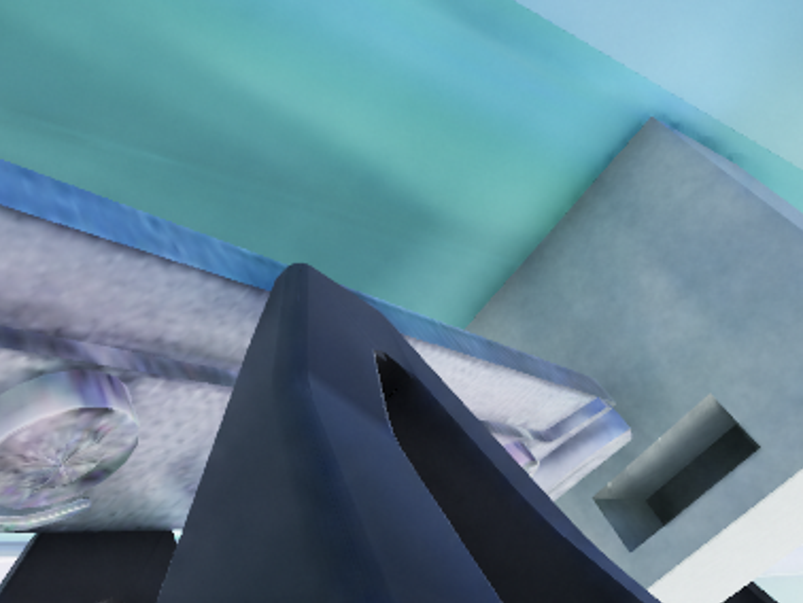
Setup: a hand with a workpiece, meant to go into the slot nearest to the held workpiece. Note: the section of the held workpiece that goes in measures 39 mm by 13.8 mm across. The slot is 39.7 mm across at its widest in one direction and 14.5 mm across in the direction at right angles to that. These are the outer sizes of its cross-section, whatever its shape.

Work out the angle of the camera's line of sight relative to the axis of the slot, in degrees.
28

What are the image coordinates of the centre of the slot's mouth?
(669, 474)

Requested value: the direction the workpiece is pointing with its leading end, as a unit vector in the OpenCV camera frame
[0.65, 0.30, 0.70]

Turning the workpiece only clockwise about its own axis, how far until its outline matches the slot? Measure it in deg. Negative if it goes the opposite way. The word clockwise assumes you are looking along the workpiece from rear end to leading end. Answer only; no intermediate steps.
1

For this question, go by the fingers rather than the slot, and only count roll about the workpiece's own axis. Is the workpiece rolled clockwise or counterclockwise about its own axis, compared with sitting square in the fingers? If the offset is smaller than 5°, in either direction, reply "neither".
neither

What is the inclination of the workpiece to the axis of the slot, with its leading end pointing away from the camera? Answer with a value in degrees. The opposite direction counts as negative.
14

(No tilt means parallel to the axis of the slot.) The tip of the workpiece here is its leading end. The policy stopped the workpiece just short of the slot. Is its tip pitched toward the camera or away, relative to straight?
Its tip is pitched away from the camera.

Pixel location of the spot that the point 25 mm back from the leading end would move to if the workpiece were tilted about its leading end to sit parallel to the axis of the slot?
(474, 453)

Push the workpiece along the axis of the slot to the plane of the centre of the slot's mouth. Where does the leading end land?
(625, 468)

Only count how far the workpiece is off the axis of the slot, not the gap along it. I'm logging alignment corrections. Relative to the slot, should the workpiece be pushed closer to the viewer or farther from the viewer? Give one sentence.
It should be pushed closer to the viewer.

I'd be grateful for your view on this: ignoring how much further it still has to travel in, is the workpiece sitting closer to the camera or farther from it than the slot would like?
farther

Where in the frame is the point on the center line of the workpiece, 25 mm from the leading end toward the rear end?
(500, 454)

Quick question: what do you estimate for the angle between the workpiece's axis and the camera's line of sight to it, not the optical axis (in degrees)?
22

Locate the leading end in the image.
(550, 460)

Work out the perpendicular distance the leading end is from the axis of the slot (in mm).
11
